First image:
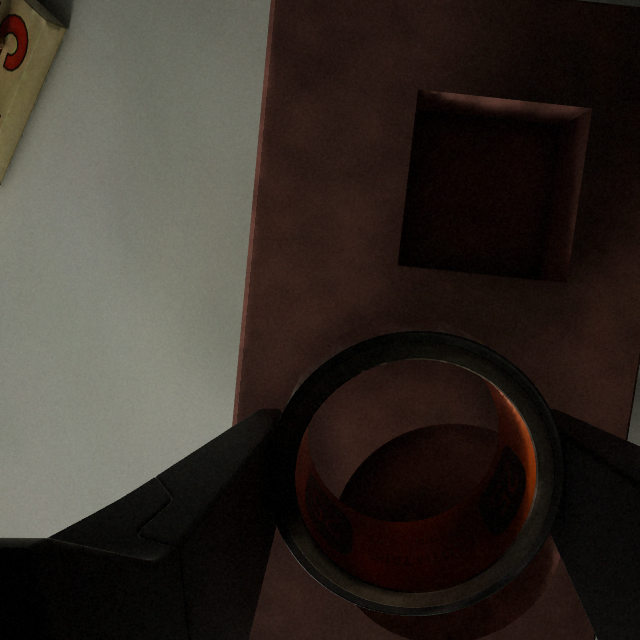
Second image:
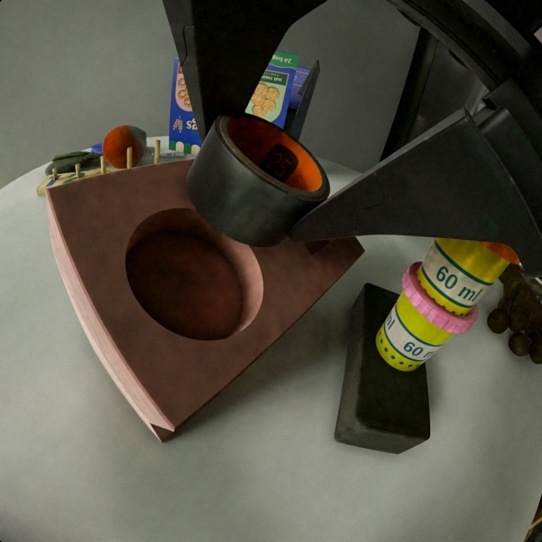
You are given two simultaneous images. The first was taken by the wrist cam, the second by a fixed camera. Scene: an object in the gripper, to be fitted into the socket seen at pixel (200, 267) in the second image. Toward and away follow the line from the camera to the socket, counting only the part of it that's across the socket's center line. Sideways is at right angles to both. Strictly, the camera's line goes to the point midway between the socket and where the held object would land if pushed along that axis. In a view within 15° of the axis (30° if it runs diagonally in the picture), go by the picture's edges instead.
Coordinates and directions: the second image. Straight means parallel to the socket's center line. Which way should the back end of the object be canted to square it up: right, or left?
It should be canted right.
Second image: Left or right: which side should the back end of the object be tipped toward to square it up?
Right
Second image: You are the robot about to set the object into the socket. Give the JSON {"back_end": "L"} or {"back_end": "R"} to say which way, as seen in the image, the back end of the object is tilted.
{"back_end": "L"}
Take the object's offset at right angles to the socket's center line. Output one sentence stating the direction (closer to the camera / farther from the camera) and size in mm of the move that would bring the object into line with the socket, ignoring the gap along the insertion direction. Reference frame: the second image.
Move it 30 mm closer to the camera.
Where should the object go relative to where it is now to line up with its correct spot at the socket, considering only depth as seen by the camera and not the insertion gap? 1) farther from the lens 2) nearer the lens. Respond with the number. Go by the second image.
2
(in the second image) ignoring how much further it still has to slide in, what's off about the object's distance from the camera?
it's too far
